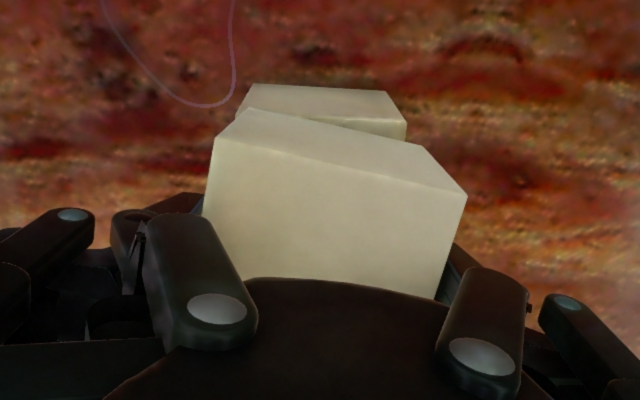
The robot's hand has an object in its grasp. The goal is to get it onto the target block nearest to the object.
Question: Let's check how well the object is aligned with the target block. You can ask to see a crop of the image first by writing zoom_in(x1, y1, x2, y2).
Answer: zoom_in(170, 50, 510, 390)
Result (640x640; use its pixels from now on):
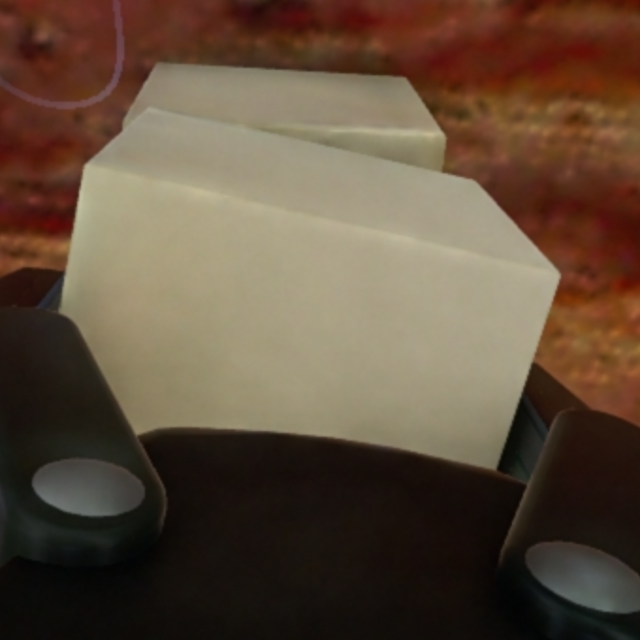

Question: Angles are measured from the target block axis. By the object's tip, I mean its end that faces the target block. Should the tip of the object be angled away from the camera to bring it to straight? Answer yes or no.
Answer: no

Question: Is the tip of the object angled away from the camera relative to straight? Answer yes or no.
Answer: yes

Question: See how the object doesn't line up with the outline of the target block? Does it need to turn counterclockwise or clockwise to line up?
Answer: counterclockwise

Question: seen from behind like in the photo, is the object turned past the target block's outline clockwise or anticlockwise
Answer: clockwise

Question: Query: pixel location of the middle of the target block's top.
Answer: [276, 279]

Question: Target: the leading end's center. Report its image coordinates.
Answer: [277, 297]

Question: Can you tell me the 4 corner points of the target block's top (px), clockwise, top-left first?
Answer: [121, 115], [449, 134], [413, 424], [120, 409]

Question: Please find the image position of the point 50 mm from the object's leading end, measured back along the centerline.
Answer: [275, 408]

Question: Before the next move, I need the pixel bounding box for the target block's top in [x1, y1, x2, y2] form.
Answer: [120, 115, 449, 424]

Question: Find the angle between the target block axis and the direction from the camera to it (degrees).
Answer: 22°

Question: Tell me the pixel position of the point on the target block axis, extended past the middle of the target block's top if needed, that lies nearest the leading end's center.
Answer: [276, 296]

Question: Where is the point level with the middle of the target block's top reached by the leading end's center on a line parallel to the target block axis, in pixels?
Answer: [277, 280]

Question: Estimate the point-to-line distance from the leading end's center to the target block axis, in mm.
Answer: 0.3 mm
